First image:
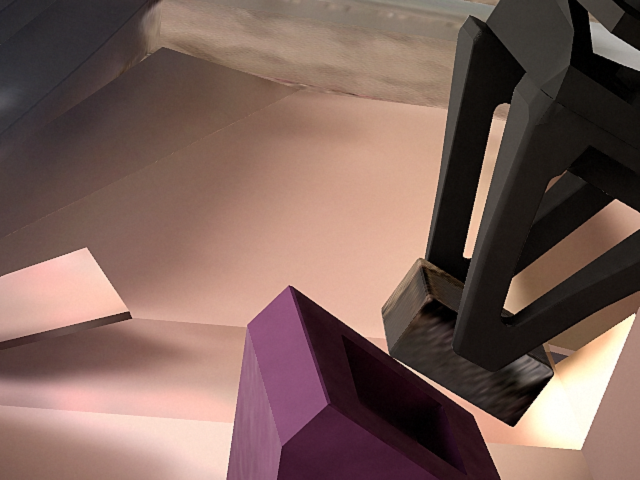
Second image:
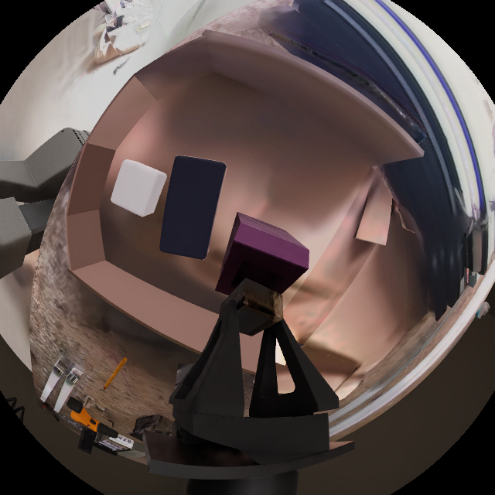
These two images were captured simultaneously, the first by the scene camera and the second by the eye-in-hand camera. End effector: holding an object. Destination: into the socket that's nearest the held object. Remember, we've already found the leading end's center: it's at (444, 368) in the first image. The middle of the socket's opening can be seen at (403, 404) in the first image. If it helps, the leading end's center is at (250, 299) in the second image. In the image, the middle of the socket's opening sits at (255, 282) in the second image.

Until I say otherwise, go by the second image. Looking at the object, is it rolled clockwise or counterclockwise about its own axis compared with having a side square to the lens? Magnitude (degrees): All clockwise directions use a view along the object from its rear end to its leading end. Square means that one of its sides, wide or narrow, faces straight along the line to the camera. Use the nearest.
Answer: Clockwise, 26.5°
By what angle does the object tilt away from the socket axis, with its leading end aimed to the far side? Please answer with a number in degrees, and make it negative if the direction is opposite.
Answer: 7.1
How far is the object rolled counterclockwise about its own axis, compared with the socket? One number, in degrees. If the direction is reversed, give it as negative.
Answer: -10.8
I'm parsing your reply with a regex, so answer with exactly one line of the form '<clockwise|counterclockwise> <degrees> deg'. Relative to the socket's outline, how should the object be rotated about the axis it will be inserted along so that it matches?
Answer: counterclockwise 10.8 deg
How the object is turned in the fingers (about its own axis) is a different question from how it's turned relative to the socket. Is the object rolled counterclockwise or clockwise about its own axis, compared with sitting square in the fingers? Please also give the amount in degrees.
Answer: Clockwise, 0.4°
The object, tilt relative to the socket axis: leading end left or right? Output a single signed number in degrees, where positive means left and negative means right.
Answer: 6.9
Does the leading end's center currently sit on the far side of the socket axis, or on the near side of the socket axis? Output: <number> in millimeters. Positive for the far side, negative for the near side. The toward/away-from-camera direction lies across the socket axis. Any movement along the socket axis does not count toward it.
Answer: 0
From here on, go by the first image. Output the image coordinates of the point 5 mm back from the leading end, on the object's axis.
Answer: (454, 355)
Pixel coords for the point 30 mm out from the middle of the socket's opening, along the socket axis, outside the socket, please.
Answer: (480, 335)
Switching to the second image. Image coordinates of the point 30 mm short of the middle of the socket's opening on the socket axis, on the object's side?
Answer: (246, 316)
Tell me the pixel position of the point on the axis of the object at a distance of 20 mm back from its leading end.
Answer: (247, 322)
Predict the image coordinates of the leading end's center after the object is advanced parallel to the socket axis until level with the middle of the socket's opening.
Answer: (254, 281)
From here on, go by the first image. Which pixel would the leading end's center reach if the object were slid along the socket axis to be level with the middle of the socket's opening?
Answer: (403, 405)
